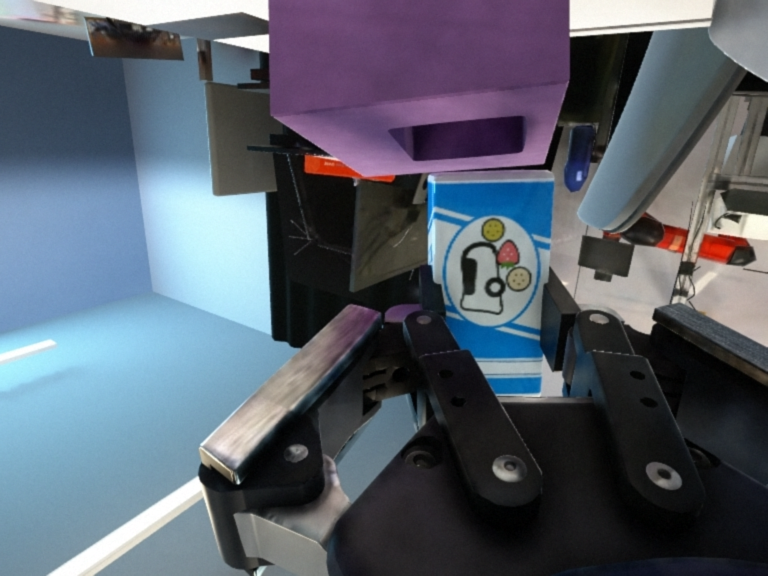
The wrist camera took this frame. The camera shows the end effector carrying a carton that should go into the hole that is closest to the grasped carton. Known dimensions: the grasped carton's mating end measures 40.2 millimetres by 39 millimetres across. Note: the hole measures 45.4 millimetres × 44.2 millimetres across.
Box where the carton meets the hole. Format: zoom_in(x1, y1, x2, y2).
zoom_in(280, 60, 660, 440)
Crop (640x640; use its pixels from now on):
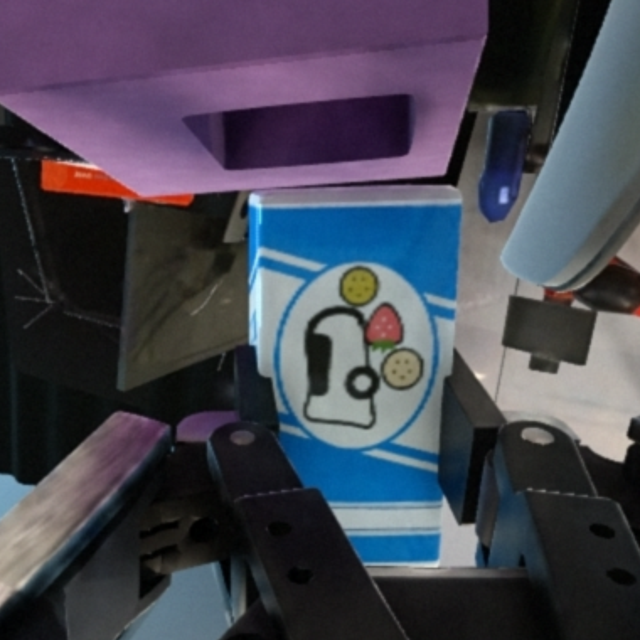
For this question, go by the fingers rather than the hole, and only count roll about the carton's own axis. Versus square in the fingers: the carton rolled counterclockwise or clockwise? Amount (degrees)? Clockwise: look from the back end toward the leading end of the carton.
0 deg
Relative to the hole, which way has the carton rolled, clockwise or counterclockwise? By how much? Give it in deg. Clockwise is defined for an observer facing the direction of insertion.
clockwise, 13 deg
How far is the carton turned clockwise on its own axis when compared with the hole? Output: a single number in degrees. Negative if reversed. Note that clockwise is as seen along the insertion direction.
13
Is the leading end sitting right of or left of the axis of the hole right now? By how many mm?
right, 7.8 mm
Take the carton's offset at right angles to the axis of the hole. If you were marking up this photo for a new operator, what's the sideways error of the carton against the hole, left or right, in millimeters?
Right, 7.8 mm
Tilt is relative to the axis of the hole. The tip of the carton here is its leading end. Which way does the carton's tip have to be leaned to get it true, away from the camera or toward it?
Away
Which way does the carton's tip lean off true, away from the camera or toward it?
Toward
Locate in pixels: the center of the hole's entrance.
(306, 138)
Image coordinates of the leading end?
(344, 188)
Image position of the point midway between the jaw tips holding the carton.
(338, 377)
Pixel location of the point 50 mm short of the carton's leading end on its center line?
(338, 414)
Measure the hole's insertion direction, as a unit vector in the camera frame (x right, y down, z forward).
[-0.01, -1.00, -0.03]
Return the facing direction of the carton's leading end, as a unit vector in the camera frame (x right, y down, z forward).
[-0.03, -0.97, -0.26]
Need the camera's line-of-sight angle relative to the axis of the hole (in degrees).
74 deg
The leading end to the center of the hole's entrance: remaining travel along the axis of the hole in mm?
11.0 mm
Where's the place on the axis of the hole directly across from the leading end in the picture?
(306, 190)
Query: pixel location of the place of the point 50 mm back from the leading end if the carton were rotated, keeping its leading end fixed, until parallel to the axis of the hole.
(345, 424)
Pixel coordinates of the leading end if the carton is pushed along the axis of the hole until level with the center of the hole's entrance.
(343, 135)
